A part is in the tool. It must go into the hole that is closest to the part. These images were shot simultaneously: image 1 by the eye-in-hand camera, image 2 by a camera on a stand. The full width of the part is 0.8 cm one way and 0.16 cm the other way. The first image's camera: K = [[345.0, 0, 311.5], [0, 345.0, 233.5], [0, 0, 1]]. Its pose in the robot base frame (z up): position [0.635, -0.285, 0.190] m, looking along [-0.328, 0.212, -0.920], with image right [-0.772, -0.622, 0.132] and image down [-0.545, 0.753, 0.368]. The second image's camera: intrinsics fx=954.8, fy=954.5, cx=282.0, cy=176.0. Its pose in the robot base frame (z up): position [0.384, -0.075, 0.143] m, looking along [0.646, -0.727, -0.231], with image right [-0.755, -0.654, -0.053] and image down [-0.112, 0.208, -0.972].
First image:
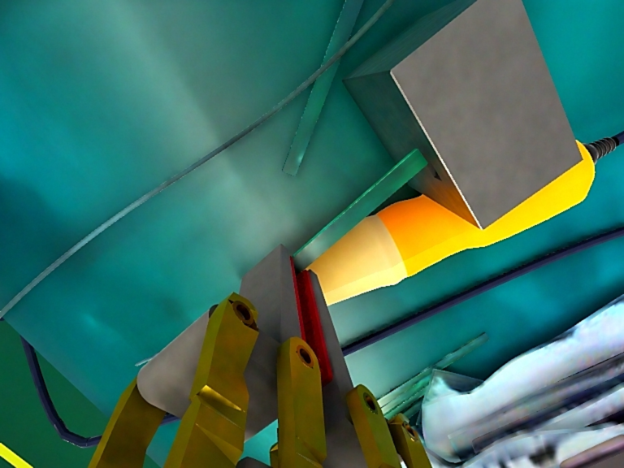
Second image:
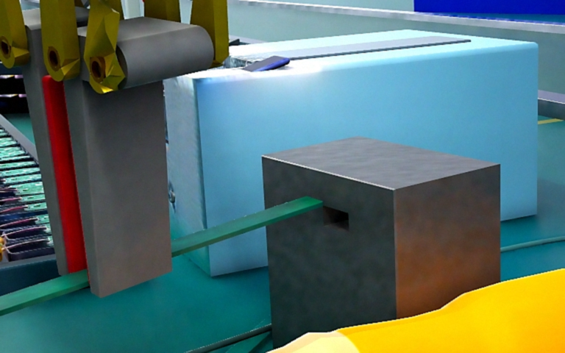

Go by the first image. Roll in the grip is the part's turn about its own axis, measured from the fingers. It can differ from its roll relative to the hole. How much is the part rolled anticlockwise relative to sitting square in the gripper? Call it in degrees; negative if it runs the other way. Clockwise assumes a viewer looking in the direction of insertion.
-1
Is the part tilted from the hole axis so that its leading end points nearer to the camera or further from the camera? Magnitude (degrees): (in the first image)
Nearer, 4°
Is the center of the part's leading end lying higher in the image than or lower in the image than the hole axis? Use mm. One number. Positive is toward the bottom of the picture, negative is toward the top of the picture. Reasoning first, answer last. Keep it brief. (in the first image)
Leading end at (422, 155), hole at (430, 166)
Gap along the axis ≈ 1.9 mm
Pushed straight in, it lands at (426, 152)
Its miss has a component of 13.6 px toward the top of the picture
Scale that way ≈ 2.56 px/mm
Offset = 13.6 / 2.56 = 5.3 mm
Answer: -5.3
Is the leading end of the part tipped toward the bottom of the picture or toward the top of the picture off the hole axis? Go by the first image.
Up
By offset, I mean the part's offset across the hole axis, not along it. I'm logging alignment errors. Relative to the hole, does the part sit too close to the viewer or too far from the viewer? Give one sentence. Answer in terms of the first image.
It sits too close to the viewer.
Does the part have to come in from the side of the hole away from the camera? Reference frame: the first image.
No
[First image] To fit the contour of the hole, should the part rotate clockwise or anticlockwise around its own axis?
Anticlockwise
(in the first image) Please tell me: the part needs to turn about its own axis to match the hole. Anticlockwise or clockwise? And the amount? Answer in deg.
Anticlockwise, 5°
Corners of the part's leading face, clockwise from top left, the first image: (415, 147), (417, 148), (428, 163), (426, 162)
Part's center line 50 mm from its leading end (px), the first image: (324, 239)
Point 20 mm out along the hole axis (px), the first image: (389, 196)
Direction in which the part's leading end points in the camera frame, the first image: [0.74, -0.65, -0.20]
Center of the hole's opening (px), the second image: (335, 219)
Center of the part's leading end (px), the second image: (315, 200)
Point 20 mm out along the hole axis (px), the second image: (284, 232)
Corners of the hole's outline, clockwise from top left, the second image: (322, 205), (348, 213), (349, 234), (323, 225)
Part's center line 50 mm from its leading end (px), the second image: (189, 242)
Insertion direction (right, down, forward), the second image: [0.82, -0.17, 0.55]
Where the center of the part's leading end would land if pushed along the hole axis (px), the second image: (319, 199)
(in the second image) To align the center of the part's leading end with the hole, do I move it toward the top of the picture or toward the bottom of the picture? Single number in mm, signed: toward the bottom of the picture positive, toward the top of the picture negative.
+7.4
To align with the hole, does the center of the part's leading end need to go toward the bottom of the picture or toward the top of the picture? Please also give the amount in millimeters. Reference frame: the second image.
Down, 7.4 mm
